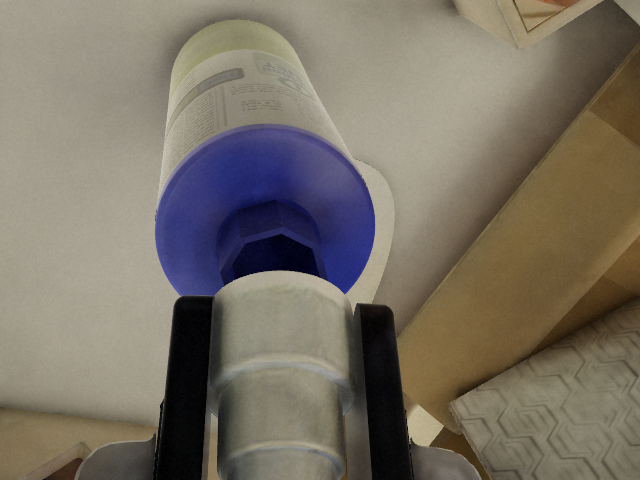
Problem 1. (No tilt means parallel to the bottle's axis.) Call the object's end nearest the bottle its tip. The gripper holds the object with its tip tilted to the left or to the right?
The tip is tilted to the right.
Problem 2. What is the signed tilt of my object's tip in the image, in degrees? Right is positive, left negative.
9°
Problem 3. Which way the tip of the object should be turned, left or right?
It should be turned to the left.
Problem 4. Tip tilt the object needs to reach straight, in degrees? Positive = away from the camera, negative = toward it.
+20°
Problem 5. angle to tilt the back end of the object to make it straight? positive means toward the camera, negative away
+20°
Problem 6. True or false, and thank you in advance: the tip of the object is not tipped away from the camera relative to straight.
True
